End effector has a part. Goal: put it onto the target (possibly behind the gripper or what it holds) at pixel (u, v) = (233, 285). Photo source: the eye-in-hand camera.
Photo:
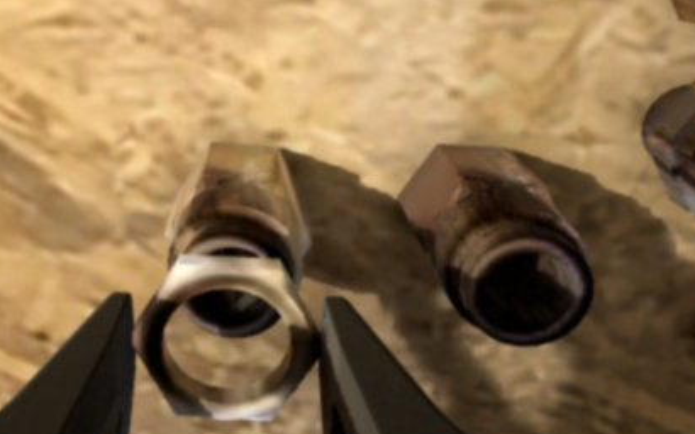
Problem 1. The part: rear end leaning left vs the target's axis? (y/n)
No

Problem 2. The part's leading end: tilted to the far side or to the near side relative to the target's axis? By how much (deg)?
0°

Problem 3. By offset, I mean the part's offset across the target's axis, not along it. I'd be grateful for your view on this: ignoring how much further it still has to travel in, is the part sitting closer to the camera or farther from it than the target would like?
closer

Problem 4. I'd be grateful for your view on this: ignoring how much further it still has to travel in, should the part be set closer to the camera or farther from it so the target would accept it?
farther

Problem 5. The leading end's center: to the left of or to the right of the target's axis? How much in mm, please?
Left, 0.3 mm

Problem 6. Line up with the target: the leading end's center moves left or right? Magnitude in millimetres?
Right, 0.3 mm
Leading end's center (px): (227, 332)
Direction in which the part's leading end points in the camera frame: [0.05, -0.26, 0.97]
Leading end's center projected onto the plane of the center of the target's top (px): (232, 275)
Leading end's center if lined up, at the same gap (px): (227, 343)
